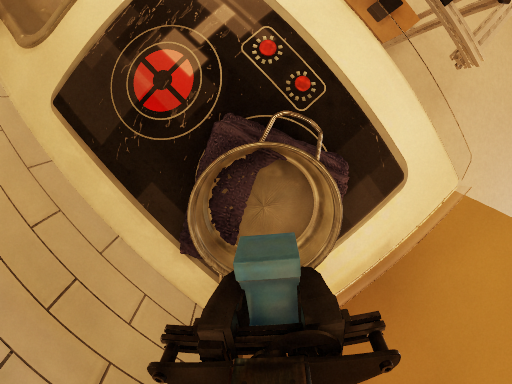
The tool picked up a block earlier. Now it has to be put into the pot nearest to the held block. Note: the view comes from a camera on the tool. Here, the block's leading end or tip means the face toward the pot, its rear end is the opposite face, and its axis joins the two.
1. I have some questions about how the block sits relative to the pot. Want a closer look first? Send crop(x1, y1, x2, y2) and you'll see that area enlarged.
crop(130, 74, 440, 384)
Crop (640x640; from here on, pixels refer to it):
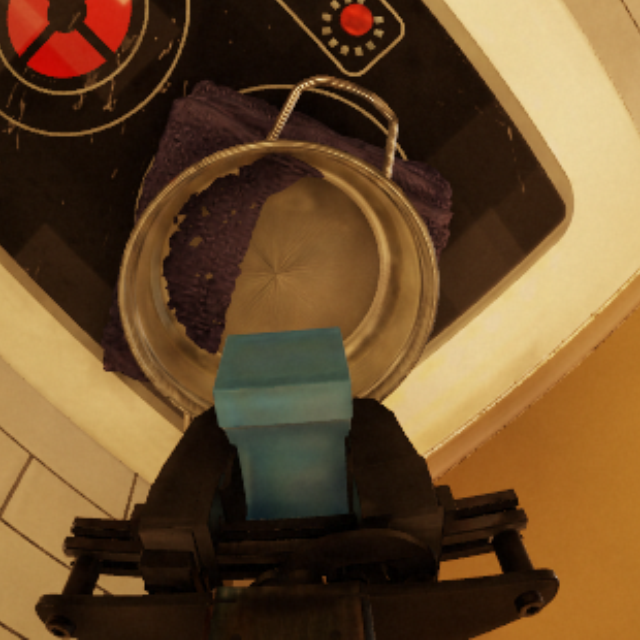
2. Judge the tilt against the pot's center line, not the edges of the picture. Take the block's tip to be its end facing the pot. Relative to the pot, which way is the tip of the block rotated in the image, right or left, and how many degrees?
Right, 4 degrees
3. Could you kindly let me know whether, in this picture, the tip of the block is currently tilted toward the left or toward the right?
The tip is tilted toward the right.
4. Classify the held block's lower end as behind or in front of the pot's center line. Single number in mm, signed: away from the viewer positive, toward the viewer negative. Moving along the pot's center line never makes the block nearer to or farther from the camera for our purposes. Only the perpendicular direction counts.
26.7
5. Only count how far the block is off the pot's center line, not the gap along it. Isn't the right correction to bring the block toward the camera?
Yes
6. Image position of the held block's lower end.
(292, 429)
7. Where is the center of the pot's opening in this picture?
(281, 307)
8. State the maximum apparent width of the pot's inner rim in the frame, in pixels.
309 px
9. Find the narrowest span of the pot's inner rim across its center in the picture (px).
285 px
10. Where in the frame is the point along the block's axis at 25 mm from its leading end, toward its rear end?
(292, 489)
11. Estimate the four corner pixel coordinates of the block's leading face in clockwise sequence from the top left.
(226, 334), (340, 325), (347, 505), (253, 510)
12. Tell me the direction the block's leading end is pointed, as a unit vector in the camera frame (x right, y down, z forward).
[0.05, -0.27, 0.96]
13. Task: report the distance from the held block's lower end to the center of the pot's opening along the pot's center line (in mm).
24.9 mm
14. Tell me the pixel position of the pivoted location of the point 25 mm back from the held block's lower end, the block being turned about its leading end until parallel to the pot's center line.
(300, 490)
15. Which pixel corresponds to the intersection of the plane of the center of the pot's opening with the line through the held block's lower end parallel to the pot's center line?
(286, 384)
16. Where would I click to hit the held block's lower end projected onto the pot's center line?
(288, 345)
